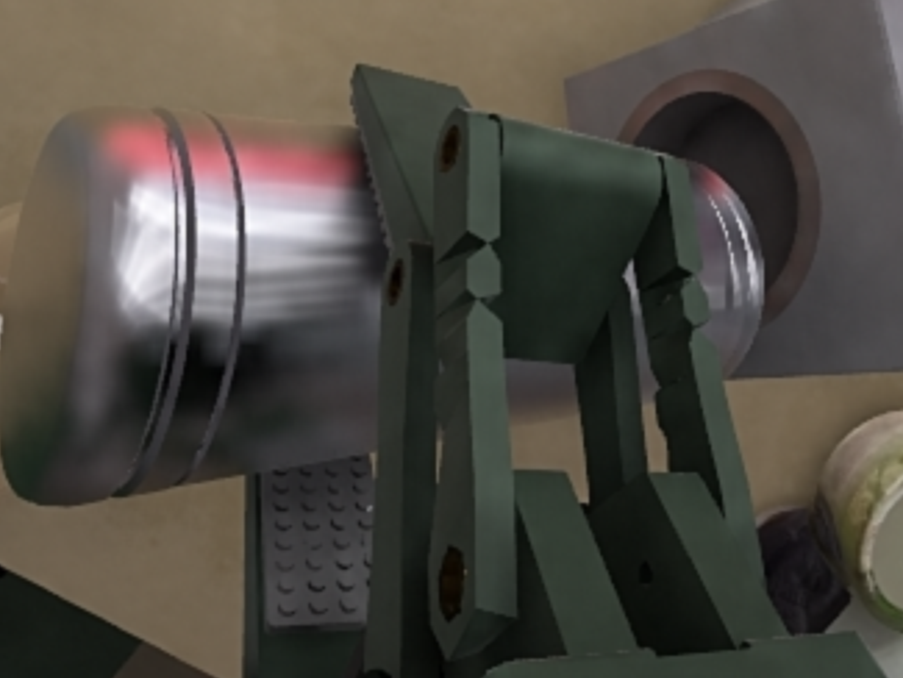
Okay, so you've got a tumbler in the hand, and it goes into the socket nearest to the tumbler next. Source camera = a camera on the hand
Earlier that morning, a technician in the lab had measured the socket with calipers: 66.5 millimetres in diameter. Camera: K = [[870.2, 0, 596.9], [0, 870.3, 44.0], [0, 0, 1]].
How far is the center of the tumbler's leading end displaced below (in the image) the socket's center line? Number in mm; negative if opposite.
+20.0
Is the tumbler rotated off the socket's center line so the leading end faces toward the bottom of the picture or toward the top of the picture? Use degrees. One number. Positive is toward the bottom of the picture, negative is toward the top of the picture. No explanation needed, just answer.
+1
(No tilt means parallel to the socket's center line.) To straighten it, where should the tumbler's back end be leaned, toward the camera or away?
It should be leaned toward the camera.
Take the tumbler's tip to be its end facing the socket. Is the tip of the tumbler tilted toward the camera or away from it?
toward
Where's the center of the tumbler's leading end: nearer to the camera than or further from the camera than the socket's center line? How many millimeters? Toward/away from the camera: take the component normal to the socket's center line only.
Nearer, 5.1 mm
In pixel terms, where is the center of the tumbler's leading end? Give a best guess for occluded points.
[677, 273]
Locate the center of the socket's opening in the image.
[701, 201]
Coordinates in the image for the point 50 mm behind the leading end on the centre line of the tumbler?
[534, 278]
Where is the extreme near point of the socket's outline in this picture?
[798, 196]
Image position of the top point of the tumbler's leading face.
[674, 161]
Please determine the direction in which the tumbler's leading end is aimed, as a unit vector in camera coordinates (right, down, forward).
[0.74, 0.15, 0.66]
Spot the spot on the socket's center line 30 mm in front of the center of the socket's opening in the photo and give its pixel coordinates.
[635, 199]
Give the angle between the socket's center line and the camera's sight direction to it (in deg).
37°
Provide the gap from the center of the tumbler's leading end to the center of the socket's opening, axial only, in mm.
19.2 mm
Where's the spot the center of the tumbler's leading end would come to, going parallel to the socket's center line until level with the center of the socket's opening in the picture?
[718, 270]
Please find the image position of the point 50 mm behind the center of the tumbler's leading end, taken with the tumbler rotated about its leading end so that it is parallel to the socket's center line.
[543, 282]
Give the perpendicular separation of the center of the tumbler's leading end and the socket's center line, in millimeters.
20.7 mm
